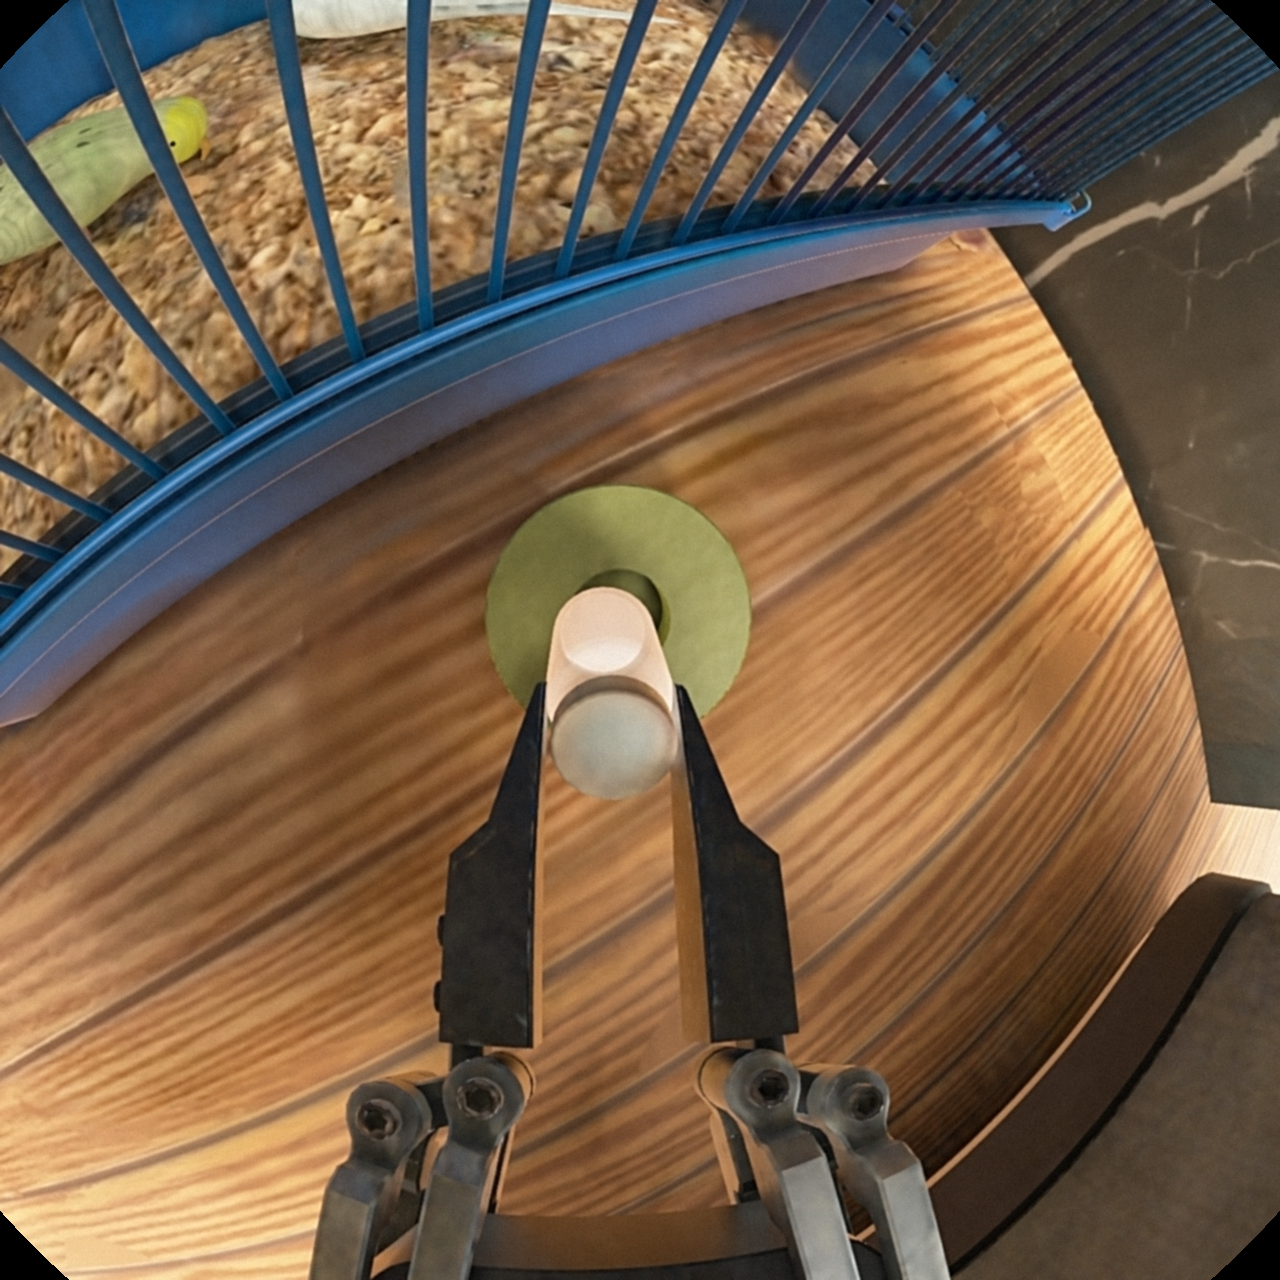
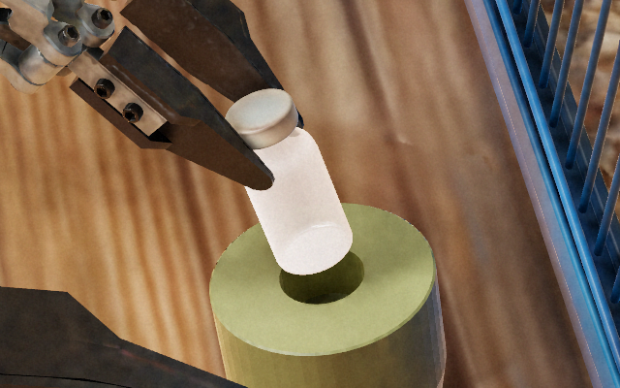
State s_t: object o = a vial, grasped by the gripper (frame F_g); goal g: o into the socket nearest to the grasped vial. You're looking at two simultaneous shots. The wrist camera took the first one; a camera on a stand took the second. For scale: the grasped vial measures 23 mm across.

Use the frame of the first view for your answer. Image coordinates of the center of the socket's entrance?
(619, 620)

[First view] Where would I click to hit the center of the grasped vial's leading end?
(603, 633)

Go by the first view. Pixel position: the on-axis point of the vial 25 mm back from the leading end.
(607, 677)

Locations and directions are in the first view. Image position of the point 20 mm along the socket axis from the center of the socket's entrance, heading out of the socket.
(622, 633)

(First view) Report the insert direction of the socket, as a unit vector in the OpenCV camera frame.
[-0.07, -0.17, 0.98]

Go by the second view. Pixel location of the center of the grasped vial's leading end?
(316, 250)

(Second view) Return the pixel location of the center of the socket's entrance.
(321, 274)

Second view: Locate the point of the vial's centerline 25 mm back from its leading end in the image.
(288, 184)

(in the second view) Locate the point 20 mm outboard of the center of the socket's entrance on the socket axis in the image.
(313, 222)

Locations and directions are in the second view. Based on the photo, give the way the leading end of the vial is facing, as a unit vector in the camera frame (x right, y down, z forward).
[0.31, 0.76, 0.57]

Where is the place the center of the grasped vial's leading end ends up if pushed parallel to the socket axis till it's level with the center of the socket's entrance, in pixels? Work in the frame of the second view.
(318, 265)

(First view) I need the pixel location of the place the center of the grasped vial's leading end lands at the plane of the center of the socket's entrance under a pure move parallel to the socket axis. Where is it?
(603, 629)

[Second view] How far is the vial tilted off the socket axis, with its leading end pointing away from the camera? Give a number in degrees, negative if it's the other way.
-3

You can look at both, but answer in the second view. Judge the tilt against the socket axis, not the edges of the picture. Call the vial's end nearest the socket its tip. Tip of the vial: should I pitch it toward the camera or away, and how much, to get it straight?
Away, 3°

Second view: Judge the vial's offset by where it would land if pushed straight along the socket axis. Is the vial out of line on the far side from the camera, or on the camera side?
On the far side from the camera, 4.5 mm.

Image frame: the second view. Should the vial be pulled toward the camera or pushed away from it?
pulled

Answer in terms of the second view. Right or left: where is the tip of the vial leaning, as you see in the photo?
right

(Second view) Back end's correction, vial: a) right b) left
a

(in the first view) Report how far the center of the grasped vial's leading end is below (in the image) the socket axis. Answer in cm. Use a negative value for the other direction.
+0.23

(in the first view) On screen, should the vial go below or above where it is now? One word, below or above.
above
